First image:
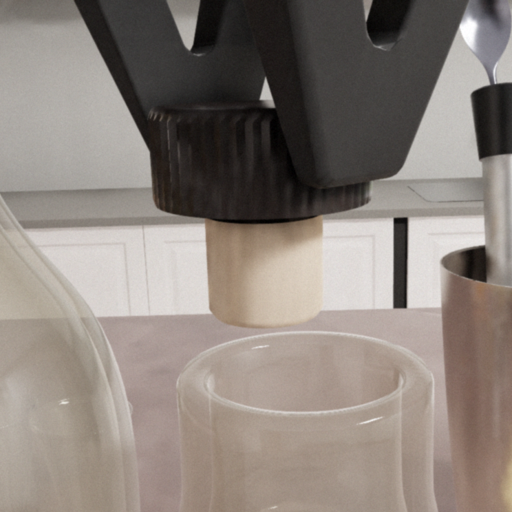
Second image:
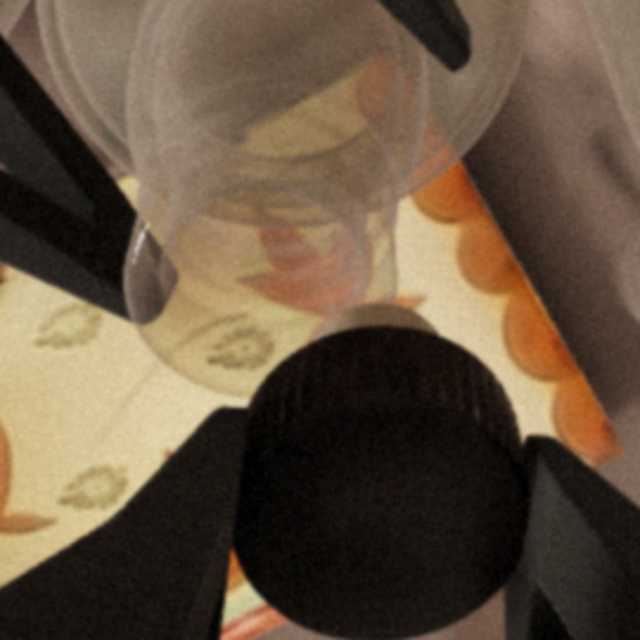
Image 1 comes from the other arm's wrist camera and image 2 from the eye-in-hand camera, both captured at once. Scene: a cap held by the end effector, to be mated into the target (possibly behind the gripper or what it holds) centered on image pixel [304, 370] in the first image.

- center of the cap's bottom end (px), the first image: [266, 311]
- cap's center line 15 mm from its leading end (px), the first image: [263, 201]
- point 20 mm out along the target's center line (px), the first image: [300, 202]
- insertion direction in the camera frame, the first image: [0.03, 0.97, 0.24]
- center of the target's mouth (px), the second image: [261, 287]
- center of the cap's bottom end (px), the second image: [376, 358]
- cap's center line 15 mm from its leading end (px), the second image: [379, 443]
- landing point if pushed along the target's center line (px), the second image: [375, 342]
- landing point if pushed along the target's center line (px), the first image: [267, 333]

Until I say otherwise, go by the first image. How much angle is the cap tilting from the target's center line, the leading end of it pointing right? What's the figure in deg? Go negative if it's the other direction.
0

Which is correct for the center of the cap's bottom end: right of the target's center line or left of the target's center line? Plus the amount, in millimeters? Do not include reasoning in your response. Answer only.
4.5 mm left

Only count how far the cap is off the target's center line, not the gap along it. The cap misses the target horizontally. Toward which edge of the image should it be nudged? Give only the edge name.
right

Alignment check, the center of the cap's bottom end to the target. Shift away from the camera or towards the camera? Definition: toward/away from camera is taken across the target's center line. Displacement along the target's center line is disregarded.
towards

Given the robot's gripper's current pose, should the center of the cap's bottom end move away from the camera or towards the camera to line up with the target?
towards

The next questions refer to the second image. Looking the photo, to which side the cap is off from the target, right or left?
Right
